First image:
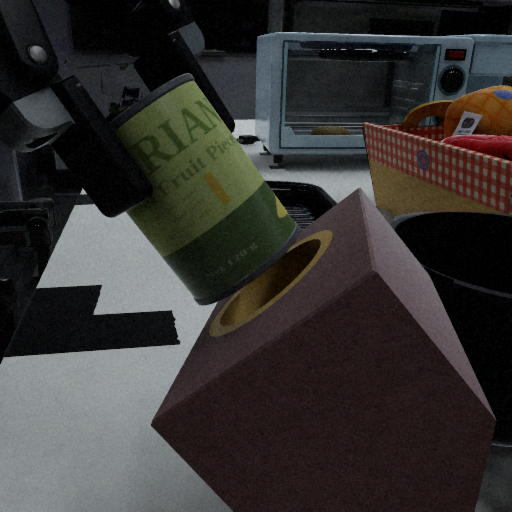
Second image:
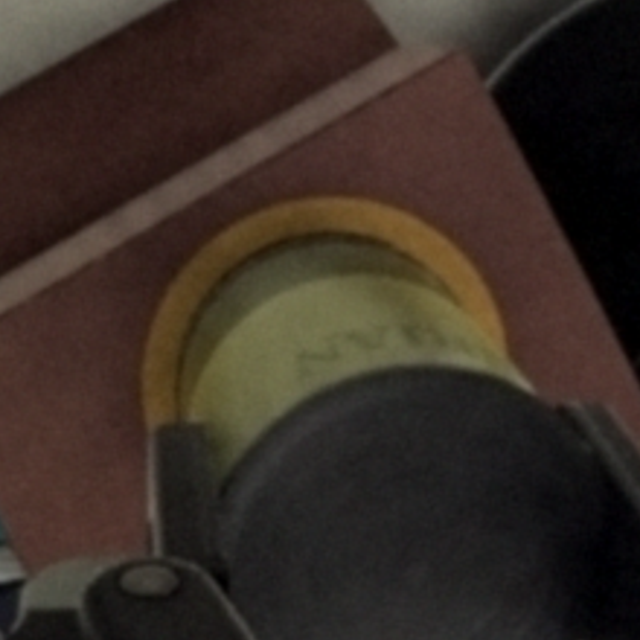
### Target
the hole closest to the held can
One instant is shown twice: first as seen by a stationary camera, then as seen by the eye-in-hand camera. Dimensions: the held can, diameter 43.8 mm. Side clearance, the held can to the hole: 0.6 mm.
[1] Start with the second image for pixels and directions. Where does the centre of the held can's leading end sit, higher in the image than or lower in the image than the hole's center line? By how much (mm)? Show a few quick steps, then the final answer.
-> Leading end at [329, 387], hole at [328, 382]
Gap along the axis ≈ 9.3 mm
Pushed straight in, it lands at [320, 373]
Its miss has a component of 9.4 px up in the image
Scale that way ≈ 6.63 px/mm
Offset = 9.4 / 6.63 = 1.4 mm
Answer: 1.4 mm higher
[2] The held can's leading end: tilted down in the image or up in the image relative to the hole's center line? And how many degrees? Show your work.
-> Leading end at [329, 387]
50 mm back along its center line: [394, 527]
If it were straight, that would be at [395, 488]
The difference has a component of 40.3 px down in the image
At about 8.7 px/mm, that's 40.3 / 8.7 = 4.6 mm
Its back end leans asin(4.6 / 50) = 5° that way, so its leading end points up in the image
Answer: 5° up
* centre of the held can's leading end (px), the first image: [248, 264]
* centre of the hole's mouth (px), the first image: [269, 281]
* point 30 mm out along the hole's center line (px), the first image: [212, 215]
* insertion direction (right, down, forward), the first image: [0.64, 0.75, 0.16]
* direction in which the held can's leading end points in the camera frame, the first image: [0.58, 0.78, 0.22]
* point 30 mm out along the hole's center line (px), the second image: [361, 433]
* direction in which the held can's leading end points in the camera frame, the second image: [-0.01, -0.23, 0.97]
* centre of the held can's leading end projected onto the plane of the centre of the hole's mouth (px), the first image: [265, 284]
